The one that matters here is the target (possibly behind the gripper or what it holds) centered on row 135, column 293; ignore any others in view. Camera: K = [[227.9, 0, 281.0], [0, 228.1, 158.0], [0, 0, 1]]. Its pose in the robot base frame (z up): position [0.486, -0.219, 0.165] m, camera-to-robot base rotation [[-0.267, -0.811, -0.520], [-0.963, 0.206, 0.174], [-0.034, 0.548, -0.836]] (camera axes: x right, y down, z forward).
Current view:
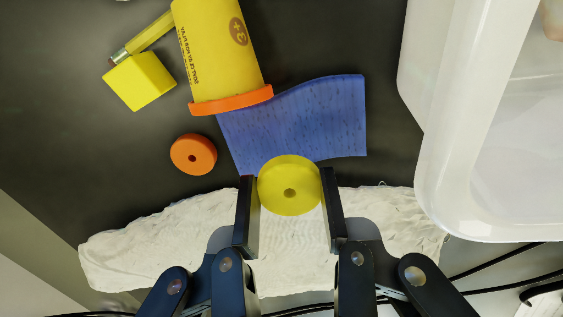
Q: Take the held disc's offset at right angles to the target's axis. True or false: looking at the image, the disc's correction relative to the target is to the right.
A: True
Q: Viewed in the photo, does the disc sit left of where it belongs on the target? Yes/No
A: Yes
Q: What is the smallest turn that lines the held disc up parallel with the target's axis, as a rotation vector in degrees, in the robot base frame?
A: [-1, -1, 0]
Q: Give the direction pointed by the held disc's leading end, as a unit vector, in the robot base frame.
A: [-0.01, 0.01, -1.00]
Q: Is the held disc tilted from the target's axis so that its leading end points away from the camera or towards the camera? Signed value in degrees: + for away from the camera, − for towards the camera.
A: 1
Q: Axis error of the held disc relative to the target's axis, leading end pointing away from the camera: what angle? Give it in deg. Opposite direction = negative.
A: 1
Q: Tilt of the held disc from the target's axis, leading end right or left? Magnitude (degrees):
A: 1 degree left
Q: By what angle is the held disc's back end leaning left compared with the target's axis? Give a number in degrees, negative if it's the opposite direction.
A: -1
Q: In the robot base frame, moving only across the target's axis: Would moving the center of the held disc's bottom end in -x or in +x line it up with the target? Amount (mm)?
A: 2 mm +x
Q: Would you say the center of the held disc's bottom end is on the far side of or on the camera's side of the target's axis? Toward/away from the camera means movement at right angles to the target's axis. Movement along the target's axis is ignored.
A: Far side
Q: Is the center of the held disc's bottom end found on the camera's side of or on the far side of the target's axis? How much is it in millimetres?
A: 3 mm to the far side
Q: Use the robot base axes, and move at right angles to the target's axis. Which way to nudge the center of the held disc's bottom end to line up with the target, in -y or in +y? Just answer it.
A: -y
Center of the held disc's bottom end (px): [289, 180]
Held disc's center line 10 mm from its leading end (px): [289, 192]
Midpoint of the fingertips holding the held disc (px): [288, 178]
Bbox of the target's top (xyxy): [209, 70, 370, 182]
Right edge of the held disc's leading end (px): [321, 180]
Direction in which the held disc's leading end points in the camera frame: [0.02, -0.54, 0.84]
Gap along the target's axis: 51 mm
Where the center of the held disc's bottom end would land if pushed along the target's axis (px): [289, 138]
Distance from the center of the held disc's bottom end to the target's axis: 4 mm
